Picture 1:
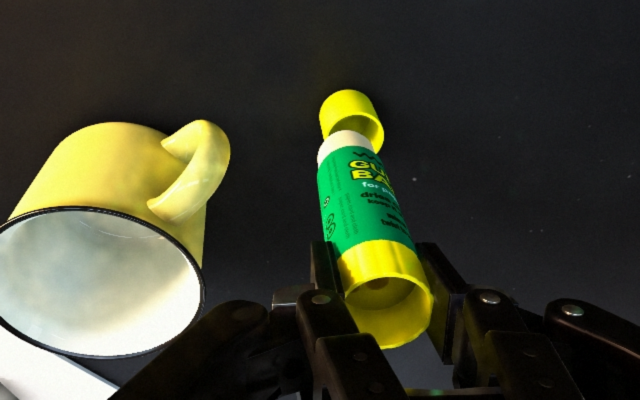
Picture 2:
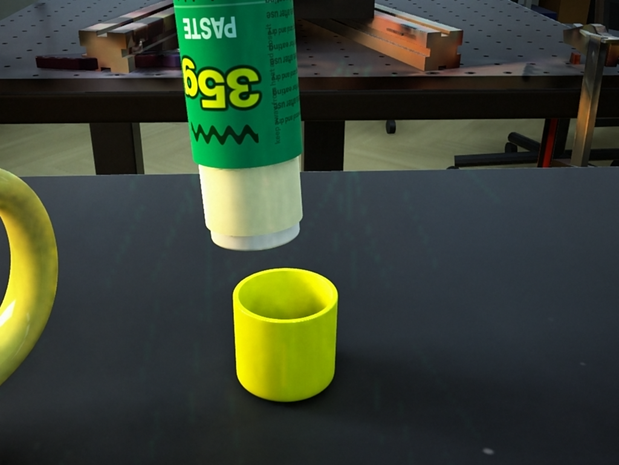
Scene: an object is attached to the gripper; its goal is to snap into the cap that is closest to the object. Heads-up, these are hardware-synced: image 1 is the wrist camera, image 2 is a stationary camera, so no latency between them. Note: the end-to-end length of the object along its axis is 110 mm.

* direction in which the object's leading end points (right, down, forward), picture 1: [-0.06, -0.50, 0.86]
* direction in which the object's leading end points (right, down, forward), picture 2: [0.06, 0.93, 0.36]
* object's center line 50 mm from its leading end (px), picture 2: (238, 53)
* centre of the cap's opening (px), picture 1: (354, 139)
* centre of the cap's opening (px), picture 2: (285, 293)
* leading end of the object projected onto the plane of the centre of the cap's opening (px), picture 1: (339, 134)

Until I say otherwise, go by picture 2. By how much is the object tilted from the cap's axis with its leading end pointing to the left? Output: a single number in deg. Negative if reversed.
-4

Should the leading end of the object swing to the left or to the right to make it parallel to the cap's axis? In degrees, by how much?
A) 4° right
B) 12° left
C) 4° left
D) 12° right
C
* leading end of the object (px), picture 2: (256, 235)
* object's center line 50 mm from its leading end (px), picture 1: (358, 207)
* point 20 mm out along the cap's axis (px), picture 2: (285, 232)
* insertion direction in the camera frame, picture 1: [-0.11, -0.59, 0.80]
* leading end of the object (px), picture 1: (345, 153)

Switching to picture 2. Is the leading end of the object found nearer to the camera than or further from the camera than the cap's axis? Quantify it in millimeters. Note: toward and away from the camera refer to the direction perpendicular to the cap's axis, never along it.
further, 1.3 mm

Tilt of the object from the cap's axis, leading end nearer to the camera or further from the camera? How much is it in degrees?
nearer, 6°
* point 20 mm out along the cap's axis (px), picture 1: (361, 159)
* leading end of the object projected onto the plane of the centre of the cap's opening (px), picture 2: (257, 291)

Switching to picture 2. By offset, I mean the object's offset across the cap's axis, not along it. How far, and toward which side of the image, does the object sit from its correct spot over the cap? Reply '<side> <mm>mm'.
left 8.2mm
